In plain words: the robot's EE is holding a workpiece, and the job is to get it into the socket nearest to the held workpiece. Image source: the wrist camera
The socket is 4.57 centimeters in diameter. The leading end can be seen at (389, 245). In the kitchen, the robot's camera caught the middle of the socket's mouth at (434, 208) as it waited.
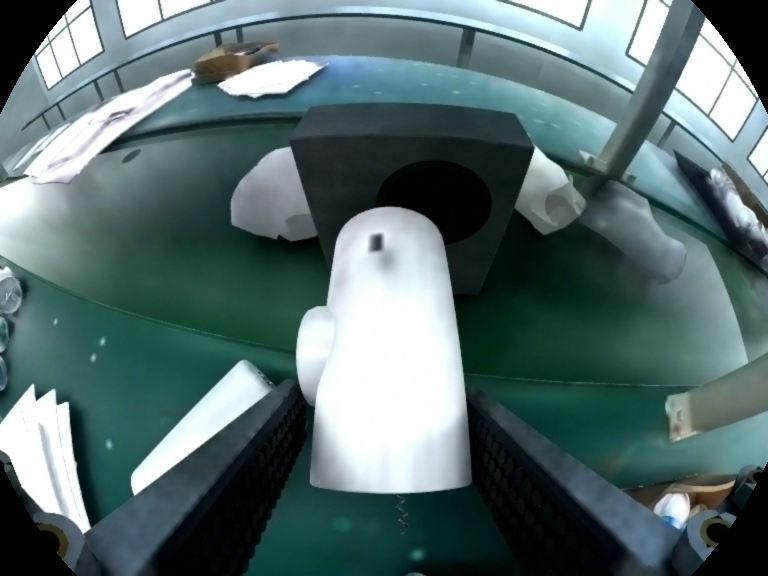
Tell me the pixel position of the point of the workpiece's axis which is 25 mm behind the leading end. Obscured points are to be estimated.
(390, 293)
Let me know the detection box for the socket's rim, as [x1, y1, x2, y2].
[384, 167, 483, 241]
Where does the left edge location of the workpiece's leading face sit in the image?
(339, 246)
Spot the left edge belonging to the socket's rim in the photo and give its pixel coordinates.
(384, 206)
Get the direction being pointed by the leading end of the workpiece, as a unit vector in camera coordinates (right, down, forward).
[0.01, -0.81, 0.59]
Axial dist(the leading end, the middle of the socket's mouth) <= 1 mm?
no
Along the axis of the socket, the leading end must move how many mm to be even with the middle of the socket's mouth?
20.2 mm
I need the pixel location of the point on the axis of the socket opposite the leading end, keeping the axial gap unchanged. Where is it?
(435, 241)
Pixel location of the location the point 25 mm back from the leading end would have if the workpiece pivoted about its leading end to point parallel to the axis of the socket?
(384, 296)
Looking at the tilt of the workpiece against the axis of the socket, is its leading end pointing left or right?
left
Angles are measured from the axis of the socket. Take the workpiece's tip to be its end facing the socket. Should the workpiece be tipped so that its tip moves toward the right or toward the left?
Its tip should move toward the right.
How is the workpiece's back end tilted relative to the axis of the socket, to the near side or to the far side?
near side
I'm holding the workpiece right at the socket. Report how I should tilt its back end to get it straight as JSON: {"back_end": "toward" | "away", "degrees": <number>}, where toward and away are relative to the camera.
{"back_end": "away", "degrees": 4}
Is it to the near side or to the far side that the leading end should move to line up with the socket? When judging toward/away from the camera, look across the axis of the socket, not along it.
near side
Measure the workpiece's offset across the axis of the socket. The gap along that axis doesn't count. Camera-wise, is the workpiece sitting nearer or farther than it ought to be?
farther
